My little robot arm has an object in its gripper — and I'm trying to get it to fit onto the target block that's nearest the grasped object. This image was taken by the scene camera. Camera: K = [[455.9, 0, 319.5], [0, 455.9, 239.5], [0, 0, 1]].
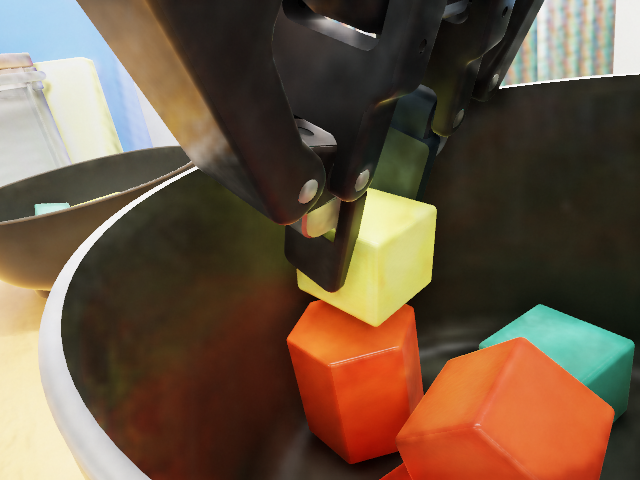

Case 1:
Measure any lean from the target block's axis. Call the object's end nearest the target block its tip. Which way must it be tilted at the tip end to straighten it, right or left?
right
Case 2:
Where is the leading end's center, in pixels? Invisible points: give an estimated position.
(364, 286)
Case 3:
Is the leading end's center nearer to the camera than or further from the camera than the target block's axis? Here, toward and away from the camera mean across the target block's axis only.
Further
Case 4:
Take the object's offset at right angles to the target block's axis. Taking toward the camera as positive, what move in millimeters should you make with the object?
9.2 mm
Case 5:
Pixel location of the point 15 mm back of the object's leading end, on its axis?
(364, 246)
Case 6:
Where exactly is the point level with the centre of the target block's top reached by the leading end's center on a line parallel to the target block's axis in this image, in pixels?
(367, 303)
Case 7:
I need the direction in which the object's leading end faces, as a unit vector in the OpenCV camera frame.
[0.05, 0.87, 0.48]
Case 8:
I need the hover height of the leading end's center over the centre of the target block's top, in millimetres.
6.8 mm
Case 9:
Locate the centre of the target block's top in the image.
(350, 321)
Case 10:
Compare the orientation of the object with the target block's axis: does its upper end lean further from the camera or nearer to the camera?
Nearer
